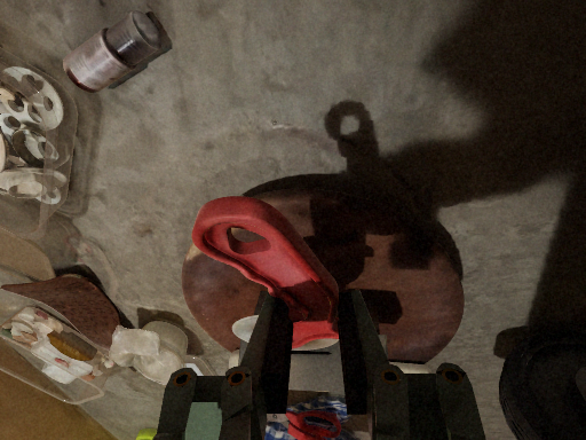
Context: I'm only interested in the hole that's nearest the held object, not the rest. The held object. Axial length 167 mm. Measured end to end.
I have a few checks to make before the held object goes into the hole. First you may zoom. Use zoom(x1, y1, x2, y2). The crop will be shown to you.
zoom(110, 110, 440, 440)
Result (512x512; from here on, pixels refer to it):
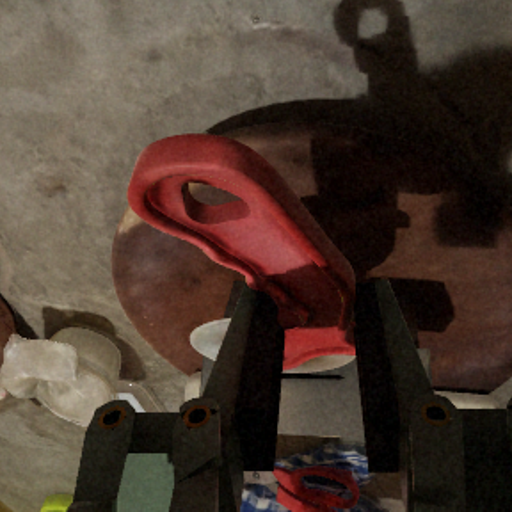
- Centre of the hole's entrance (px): [283, 375]
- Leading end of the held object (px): [279, 372]
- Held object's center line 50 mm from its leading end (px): [269, 337]
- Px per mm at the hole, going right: 2.0
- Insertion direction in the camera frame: [0.08, 0.39, 0.92]
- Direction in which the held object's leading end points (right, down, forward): [0.08, 0.61, 0.79]
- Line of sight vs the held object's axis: 16 degrees
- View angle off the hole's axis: 5 degrees
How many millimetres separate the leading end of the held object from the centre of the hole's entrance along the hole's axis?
Hard to tell from nearly end-on: roughly 0 to 23 mm. A look from the side would help.
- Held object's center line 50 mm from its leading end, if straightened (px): [268, 372]
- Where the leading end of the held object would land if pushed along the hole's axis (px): [280, 372]
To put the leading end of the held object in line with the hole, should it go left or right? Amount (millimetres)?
Right, 1 mm
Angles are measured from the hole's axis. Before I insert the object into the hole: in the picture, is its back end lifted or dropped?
Lifted
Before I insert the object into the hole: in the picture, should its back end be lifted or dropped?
Dropped
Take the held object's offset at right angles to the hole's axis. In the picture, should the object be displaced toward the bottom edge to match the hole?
Yes
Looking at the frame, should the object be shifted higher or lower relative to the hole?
Lower
